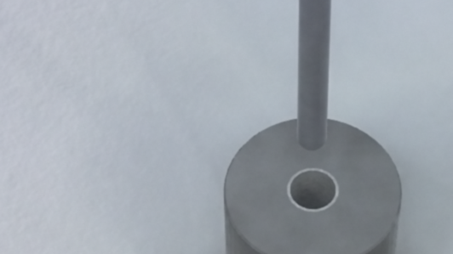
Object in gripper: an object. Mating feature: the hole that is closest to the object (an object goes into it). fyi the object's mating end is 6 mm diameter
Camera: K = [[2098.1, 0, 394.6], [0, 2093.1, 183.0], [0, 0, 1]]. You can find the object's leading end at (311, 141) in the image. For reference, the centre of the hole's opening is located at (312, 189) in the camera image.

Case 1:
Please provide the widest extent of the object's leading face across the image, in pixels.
30
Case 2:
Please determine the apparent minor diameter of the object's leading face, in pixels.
24
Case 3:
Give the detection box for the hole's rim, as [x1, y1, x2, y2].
[290, 170, 335, 209]
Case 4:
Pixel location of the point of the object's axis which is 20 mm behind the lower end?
(313, 84)
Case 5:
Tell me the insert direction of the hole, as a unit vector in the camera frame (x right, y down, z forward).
[-0.05, 0.53, 0.84]
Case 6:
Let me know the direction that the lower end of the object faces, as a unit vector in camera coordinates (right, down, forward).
[-0.05, 0.54, 0.84]
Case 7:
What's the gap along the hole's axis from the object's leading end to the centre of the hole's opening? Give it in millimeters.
16.0 mm
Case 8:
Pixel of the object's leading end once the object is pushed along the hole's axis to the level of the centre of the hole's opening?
(310, 183)
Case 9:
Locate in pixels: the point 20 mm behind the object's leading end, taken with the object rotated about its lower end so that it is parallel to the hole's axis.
(313, 84)
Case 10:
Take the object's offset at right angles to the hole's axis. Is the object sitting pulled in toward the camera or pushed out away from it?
Pushed out away from the camera, 1.5 mm.
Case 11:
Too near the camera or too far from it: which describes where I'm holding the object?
Too far from it.
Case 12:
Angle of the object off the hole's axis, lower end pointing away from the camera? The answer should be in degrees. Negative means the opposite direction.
-1
